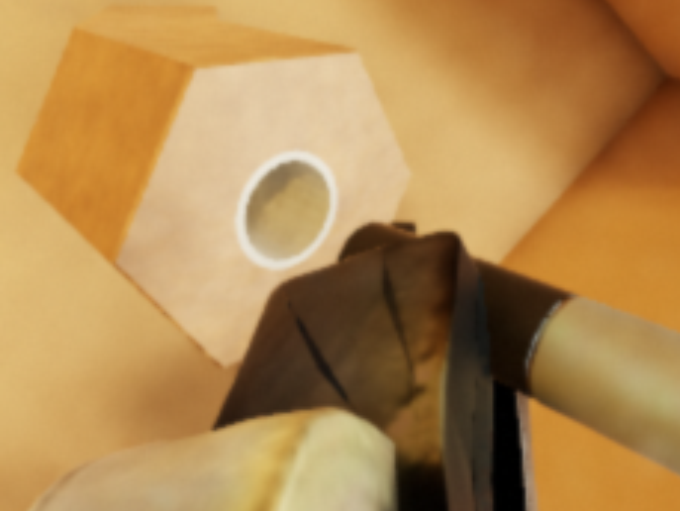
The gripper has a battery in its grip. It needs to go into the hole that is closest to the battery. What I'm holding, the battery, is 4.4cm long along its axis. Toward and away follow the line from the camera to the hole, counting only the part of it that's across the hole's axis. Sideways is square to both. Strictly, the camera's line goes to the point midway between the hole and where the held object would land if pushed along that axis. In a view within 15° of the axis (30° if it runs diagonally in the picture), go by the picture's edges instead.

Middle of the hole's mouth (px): (289, 211)
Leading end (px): (365, 262)
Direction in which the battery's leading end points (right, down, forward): [-0.71, -0.26, 0.66]
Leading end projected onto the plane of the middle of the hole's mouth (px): (258, 203)
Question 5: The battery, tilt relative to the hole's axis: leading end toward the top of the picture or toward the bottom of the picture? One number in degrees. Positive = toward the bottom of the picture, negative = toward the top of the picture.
+3.6
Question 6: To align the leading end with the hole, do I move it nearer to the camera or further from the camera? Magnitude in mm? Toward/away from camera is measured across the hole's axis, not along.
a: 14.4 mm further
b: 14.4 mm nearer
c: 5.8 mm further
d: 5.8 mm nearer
c
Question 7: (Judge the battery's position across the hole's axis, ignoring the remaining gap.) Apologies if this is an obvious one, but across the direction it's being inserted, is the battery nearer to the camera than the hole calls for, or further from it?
nearer
